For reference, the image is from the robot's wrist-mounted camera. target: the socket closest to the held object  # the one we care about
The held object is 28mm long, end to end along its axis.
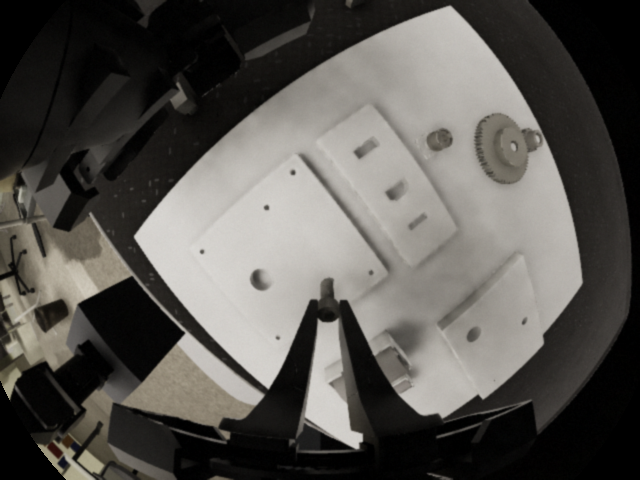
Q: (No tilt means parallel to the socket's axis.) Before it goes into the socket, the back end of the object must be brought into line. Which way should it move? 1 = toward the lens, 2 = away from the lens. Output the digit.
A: 1
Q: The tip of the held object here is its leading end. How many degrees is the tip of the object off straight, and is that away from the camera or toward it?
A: 16°, toward the camera
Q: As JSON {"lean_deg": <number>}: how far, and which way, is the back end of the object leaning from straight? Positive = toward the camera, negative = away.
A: {"lean_deg": -16}
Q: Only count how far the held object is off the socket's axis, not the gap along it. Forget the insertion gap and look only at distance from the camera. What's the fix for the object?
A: Move it away from the camera.
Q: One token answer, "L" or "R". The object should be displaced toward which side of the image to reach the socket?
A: R
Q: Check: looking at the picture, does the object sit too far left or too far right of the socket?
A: Too far left
